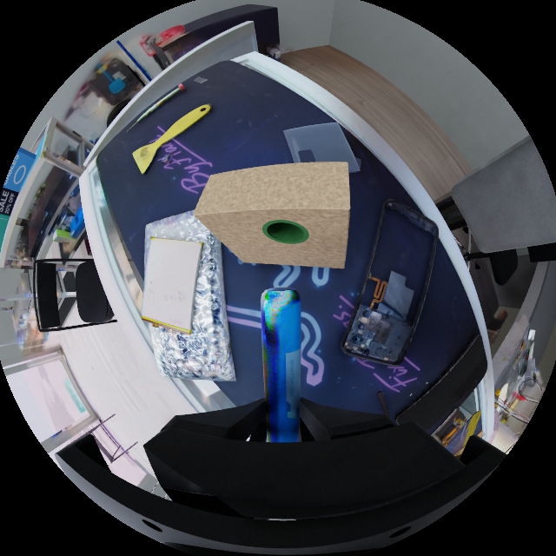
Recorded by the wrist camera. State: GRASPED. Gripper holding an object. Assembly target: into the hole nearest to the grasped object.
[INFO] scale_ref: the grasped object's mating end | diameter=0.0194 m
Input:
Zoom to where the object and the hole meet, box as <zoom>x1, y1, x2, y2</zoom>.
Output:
<zoom>180, 160, 460, 440</zoom>
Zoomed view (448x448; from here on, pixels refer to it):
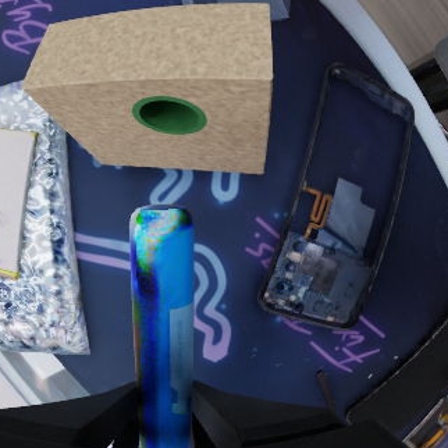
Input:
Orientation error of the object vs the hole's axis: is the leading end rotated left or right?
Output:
left
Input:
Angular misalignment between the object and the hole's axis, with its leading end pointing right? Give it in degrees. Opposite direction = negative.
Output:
-11
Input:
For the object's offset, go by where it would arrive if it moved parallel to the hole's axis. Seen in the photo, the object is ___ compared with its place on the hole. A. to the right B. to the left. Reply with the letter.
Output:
A
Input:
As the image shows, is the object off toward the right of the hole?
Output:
Yes
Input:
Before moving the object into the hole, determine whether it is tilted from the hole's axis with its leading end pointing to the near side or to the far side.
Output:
near side
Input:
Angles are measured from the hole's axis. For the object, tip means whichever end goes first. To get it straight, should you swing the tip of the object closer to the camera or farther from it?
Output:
farther
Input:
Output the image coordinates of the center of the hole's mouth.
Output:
(169, 117)
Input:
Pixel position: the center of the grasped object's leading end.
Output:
(161, 204)
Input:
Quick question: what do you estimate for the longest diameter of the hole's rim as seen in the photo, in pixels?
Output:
61
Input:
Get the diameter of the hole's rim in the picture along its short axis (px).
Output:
30
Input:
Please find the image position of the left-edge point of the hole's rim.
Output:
(139, 112)
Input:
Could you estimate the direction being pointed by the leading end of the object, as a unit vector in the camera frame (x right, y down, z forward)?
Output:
[-0.02, -1.00, -0.02]
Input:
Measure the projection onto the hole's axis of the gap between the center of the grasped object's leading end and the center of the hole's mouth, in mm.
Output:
29.8
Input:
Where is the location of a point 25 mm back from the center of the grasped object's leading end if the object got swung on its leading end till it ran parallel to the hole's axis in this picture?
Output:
(147, 288)
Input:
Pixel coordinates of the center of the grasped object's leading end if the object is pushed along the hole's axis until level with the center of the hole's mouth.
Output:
(175, 117)
